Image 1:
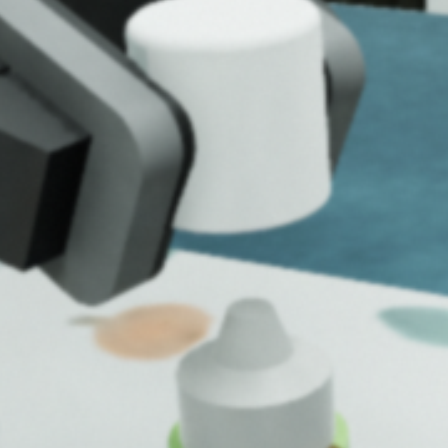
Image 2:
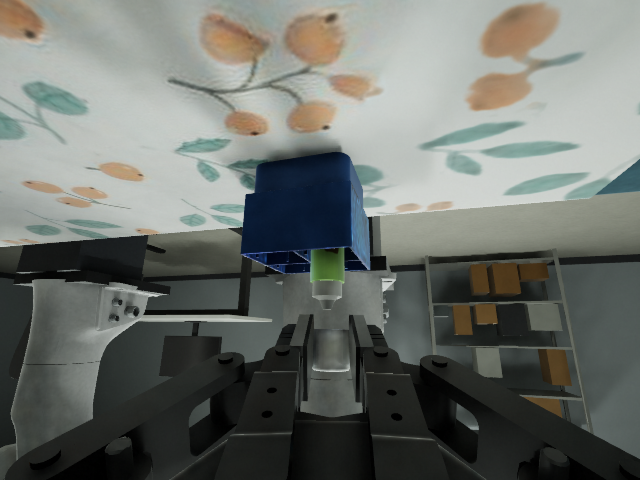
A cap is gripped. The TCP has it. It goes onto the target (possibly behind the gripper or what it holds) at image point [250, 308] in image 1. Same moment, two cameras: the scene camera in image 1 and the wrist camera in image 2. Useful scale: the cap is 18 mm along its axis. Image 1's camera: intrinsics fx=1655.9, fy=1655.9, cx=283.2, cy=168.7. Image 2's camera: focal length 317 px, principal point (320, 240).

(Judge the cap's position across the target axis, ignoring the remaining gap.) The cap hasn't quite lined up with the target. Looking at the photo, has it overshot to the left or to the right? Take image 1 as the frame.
It has overshot to the left.
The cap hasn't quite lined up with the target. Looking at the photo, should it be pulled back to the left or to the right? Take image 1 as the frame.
It should be pulled back to the right.
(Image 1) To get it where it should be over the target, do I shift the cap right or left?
right
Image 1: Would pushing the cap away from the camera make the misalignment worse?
Yes
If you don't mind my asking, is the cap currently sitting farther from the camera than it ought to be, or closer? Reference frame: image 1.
farther
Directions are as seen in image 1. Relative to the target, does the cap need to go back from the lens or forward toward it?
Forward toward the lens, 3.6 mm.
